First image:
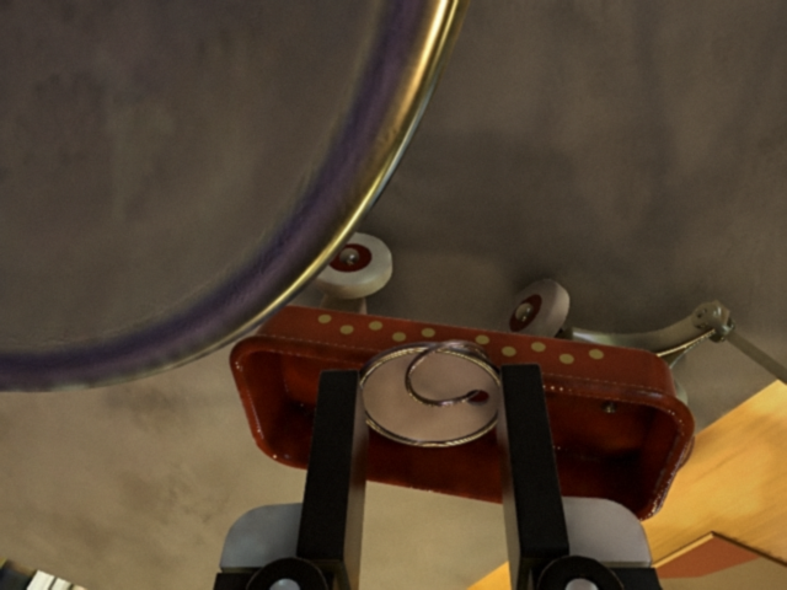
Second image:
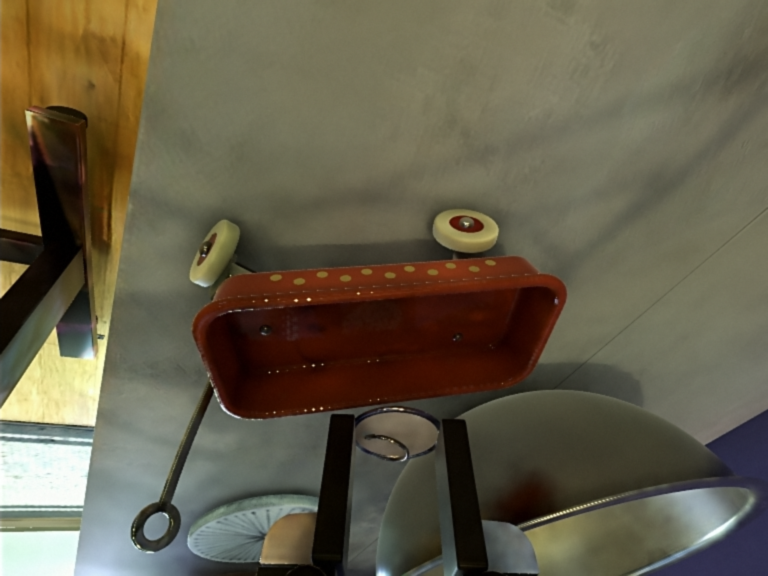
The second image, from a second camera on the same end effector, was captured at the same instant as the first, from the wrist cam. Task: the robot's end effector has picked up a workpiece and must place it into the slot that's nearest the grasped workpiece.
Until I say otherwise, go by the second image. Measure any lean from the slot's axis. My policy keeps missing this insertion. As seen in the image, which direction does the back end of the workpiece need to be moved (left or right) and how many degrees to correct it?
Right, 11 degrees
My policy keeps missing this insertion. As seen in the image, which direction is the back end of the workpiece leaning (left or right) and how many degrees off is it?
Left, 11 degrees
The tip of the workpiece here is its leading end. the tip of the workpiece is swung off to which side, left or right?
right
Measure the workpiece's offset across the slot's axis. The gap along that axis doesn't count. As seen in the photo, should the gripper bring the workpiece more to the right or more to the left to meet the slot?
It should bring it more to the right.
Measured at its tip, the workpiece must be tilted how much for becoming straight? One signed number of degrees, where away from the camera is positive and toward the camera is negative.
-2°
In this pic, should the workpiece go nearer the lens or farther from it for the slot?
Nearer
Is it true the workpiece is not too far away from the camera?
No
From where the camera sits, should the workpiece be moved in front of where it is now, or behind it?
in front
